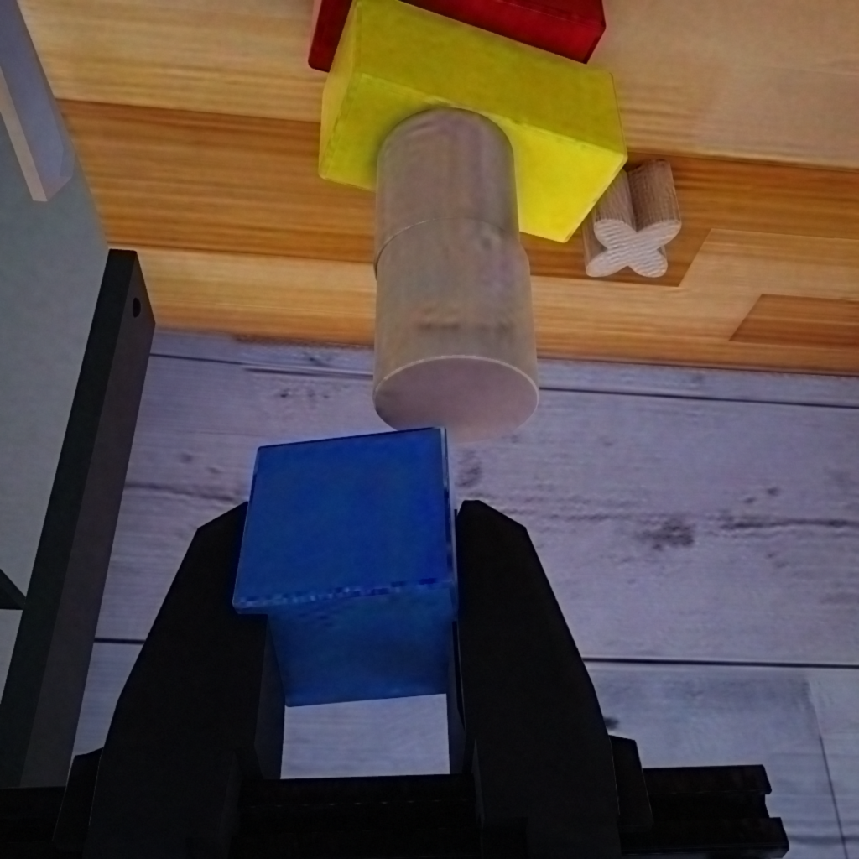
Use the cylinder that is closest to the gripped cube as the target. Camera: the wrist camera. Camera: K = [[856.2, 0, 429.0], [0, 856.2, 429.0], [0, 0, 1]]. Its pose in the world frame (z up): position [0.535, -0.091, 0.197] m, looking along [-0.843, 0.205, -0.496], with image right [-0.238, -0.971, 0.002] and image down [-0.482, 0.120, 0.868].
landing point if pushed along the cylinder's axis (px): [370, 401]
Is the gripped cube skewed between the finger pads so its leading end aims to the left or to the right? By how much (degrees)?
0°
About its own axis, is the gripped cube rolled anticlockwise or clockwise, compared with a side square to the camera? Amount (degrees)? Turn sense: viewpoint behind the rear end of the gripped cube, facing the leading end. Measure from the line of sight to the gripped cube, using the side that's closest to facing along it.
anticlockwise, 10°
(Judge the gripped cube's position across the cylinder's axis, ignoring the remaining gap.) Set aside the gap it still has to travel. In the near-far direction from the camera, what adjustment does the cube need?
Move it farther from the camera.
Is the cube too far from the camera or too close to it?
Too close to the camera, by 0.7 mm.
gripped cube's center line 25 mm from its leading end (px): [363, 631]
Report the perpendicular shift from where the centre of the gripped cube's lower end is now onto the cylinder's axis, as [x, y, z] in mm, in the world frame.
[-4.5, -14.2, 0.0]
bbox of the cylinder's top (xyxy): [371, 356, 539, 445]
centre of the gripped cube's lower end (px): [366, 495]
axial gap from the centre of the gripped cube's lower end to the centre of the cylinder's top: 18.0 mm
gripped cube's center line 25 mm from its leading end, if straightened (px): [361, 648]
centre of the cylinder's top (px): [455, 404]
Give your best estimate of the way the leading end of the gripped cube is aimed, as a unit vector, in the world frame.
[-0.23, 0.09, -0.97]
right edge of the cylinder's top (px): [540, 405]
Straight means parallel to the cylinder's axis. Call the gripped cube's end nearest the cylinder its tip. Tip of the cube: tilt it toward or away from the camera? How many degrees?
Toward, 14°
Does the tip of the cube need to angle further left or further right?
Further right
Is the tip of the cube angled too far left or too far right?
Too far left
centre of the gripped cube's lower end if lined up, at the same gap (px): [457, 498]
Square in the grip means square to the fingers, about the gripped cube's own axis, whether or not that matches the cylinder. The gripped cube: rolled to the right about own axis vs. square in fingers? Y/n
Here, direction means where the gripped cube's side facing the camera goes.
no
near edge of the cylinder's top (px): [460, 356]
